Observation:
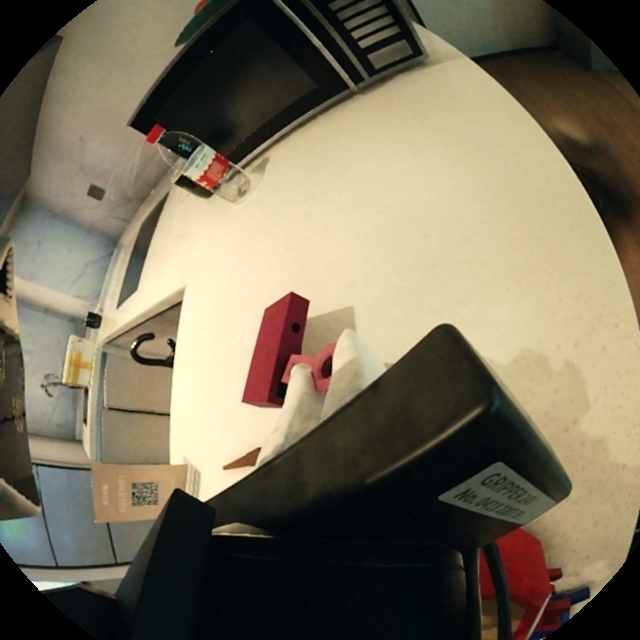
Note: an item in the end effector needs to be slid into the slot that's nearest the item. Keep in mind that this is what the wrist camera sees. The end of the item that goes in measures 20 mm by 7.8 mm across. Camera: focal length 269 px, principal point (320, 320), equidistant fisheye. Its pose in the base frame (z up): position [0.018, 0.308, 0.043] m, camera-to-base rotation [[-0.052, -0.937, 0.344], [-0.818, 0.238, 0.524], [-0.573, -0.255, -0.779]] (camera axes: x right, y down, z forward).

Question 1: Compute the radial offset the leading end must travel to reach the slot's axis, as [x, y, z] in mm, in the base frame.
[-9.5, 1.1, 2.6]

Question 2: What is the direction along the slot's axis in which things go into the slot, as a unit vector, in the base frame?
[0.03, 0.95, -0.30]

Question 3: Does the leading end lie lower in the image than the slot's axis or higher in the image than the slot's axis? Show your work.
Leading end at (290, 369), slot at (284, 383)
Gap along the axis ≈ 3.7 mm
Pushed straight in, it lands at (288, 370)
Its miss has a component of 12.4 px up in the image
Scale that way ≈ 1.43 px/mm
Offset = 12.4 / 1.43 = 8.7 mm
Answer: Higher

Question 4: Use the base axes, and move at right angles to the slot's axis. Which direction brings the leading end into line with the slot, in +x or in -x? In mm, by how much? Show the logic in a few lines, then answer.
Move down in the image ≈ 8.6 mm, along [-0.97, -0.03, -0.22]
Move away from the camera ≈ -4.9 mm, along [0.22, -0.30, -0.93]
x: 8.6 × -0.97 + -4.9 × 0.22 = -9.4 mm
Answer: 9.4 mm -x

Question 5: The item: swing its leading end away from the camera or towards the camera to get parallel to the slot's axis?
Towards

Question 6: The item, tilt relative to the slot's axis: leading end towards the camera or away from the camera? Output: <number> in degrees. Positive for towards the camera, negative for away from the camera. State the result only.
-7

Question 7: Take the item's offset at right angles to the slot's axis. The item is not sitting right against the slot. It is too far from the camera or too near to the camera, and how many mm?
Too far from the camera, by 4.9 mm.

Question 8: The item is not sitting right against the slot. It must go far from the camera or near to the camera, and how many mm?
Near to the camera, by 4.9 mm.

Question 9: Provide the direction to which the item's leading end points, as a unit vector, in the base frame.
[0.25, 0.90, -0.35]

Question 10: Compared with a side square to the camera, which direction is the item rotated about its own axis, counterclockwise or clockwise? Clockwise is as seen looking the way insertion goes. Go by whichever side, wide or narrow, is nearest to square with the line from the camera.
Clockwise

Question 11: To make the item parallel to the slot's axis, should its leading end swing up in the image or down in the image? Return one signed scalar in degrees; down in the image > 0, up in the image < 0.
11

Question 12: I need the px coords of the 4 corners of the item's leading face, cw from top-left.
(291, 354), (300, 358), (290, 385), (280, 381)

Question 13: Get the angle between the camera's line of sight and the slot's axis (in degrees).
31

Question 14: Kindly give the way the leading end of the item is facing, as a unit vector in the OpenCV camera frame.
[-0.55, 0.07, 0.83]

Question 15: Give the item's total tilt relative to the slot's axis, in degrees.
13
